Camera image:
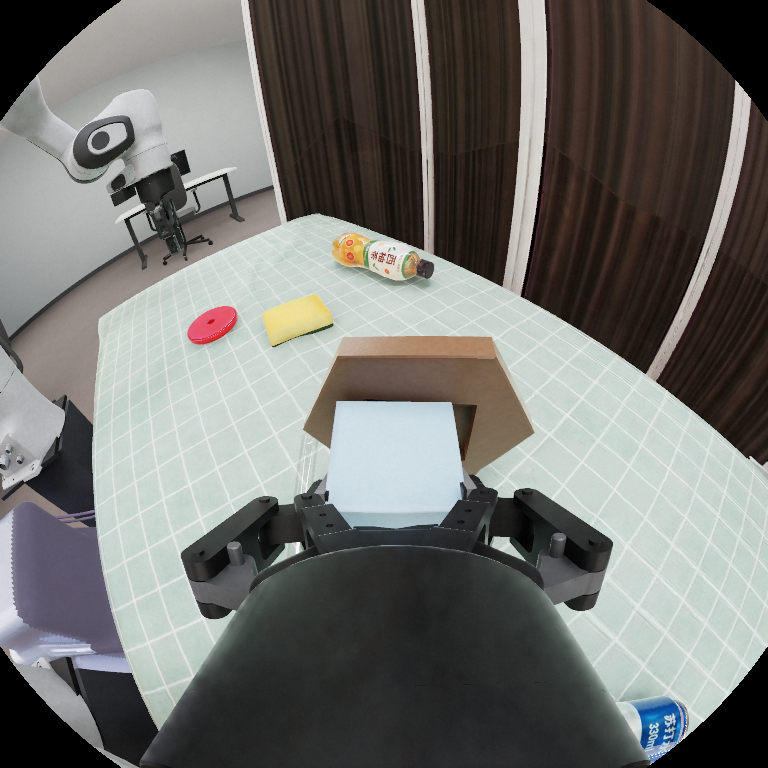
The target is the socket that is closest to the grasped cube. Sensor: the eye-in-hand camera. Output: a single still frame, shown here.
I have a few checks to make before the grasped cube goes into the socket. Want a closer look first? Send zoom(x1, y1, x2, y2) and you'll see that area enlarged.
zoom(270, 290, 580, 600)
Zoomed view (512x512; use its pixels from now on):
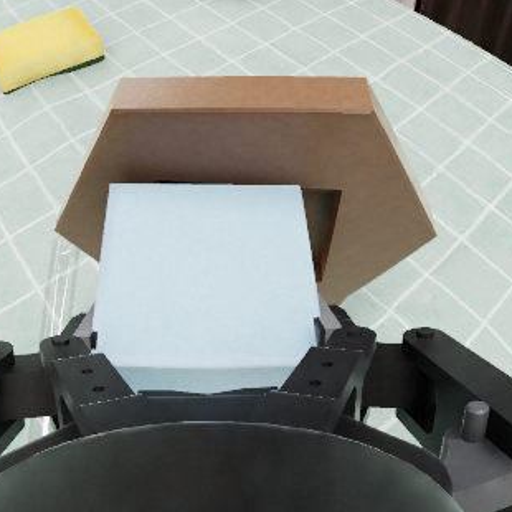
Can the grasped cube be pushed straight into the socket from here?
No. Tilt the grasped cube's tail end 5° left and 3° away from the camera, pivoting on its leading end. Shift the grasped cube 1.6 cm right and 0.3 cm away from the camera. Then guide it straight in.
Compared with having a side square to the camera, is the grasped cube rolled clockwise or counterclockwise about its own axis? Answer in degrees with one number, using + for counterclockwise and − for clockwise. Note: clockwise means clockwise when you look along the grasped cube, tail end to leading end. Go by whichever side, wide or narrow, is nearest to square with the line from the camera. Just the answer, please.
2
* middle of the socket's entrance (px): (244, 238)
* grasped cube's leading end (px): (204, 239)
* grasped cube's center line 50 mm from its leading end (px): (205, 355)
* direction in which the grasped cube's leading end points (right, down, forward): [0.01, -0.71, 0.71]
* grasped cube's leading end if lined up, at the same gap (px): (243, 246)
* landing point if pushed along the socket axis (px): (205, 231)
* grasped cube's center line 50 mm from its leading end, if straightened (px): (194, 357)
